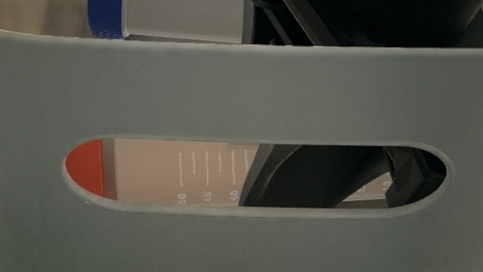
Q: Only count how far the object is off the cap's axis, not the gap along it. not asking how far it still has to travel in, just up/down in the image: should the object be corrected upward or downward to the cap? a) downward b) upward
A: b
